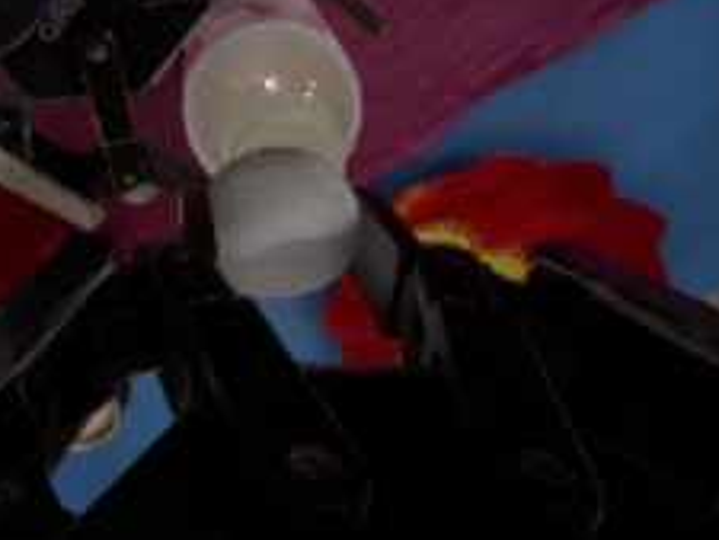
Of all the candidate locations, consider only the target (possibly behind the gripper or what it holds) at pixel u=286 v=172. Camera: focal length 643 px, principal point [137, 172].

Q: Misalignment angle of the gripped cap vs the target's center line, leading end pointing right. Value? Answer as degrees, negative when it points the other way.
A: 0

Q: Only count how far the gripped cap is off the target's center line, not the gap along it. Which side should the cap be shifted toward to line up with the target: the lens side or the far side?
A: the far side

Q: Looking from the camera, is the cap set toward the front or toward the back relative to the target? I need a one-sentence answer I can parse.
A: It is set toward the front.

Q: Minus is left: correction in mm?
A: 6.1 mm

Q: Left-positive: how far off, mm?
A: 6.1 mm

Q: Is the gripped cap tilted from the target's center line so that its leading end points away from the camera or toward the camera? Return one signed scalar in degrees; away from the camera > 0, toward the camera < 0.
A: 0

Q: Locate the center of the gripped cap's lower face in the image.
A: [275, 212]

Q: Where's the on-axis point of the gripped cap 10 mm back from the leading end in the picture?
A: [280, 233]

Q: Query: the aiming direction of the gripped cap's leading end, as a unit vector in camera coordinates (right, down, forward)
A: [0.06, -0.47, 0.88]

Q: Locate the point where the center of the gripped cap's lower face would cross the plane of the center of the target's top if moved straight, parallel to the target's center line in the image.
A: [261, 158]
